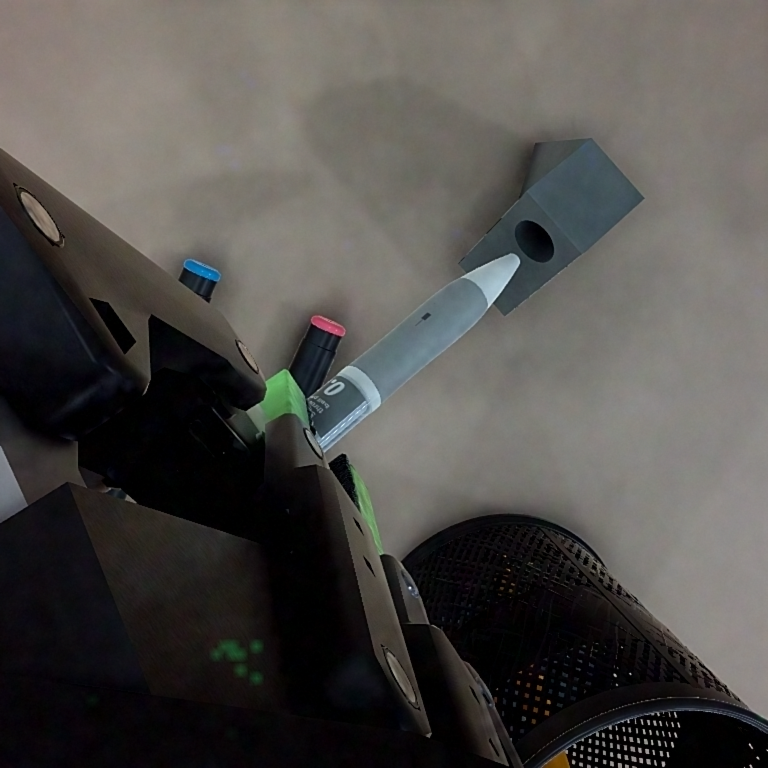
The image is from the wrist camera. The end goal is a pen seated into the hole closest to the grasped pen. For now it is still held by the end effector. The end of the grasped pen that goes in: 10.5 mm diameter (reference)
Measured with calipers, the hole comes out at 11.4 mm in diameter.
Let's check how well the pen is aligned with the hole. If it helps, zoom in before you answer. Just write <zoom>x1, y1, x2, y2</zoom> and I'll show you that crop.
<zoom>380, 130, 590, 340</zoom>
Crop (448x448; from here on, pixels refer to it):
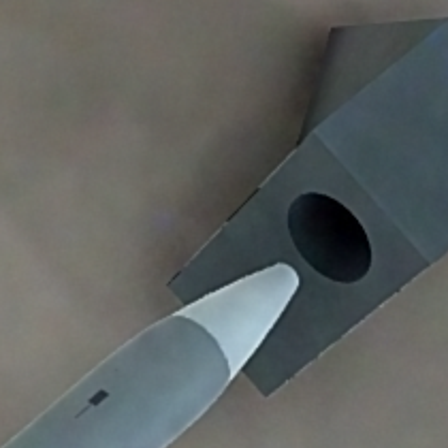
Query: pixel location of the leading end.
[287, 275]
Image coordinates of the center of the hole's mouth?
[328, 238]
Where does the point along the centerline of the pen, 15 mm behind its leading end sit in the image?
[198, 350]
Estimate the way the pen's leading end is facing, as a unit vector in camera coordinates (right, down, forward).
[0.69, -0.59, 0.42]
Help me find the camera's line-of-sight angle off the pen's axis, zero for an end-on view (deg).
54
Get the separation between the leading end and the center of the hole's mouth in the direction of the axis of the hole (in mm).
5
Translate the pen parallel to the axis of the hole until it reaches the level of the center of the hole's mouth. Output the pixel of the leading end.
[316, 250]
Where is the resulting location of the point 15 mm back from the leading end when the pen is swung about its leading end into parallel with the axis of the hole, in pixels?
[199, 351]
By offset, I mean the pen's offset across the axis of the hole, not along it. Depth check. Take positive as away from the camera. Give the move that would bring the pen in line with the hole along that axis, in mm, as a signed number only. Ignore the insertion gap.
-3
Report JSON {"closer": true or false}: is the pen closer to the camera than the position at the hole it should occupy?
{"closer": false}
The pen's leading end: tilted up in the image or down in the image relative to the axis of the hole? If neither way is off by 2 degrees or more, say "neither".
neither
